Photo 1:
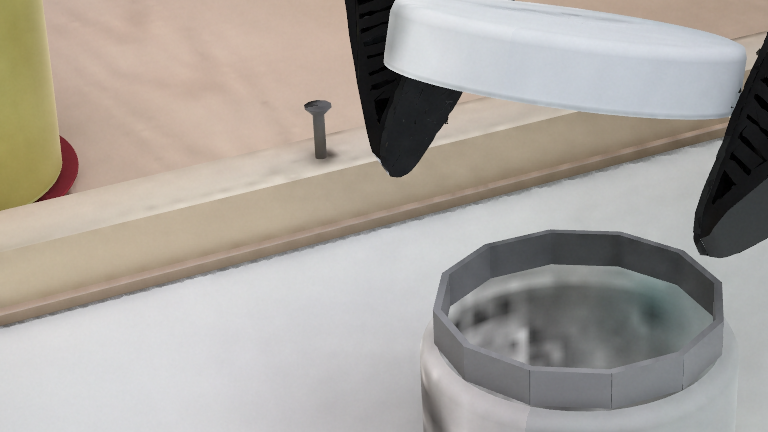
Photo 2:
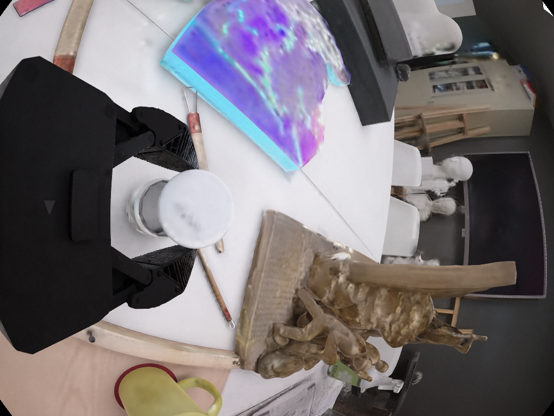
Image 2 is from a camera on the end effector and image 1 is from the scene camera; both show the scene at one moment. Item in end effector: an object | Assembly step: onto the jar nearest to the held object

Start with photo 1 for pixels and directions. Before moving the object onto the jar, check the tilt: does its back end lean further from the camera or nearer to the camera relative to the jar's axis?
further

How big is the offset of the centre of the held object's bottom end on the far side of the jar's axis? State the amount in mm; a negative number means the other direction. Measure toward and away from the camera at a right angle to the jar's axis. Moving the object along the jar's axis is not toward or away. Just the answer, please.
-5.5

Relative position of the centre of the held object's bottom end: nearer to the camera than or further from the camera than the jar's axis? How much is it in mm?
5.5 mm nearer

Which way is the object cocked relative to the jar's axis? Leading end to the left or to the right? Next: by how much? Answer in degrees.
8° left

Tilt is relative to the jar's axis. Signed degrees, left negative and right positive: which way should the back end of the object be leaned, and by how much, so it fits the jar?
-8°
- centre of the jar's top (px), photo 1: [578, 295]
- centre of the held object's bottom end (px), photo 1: [559, 84]
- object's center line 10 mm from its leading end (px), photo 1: [568, 25]
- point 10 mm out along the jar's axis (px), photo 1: [578, 247]
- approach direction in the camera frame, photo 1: [0.04, 0.89, 0.45]
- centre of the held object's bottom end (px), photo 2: [195, 209]
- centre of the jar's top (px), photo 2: [167, 208]
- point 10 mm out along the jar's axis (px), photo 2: [171, 208]
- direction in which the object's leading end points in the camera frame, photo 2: [-0.51, 0.00, 0.86]
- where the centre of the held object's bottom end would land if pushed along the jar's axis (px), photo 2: [173, 209]
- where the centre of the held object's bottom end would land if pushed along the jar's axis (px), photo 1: [558, 310]

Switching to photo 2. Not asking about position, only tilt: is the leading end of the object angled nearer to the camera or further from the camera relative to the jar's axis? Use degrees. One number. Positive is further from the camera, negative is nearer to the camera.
18

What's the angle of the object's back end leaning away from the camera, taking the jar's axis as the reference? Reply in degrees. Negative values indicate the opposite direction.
-18
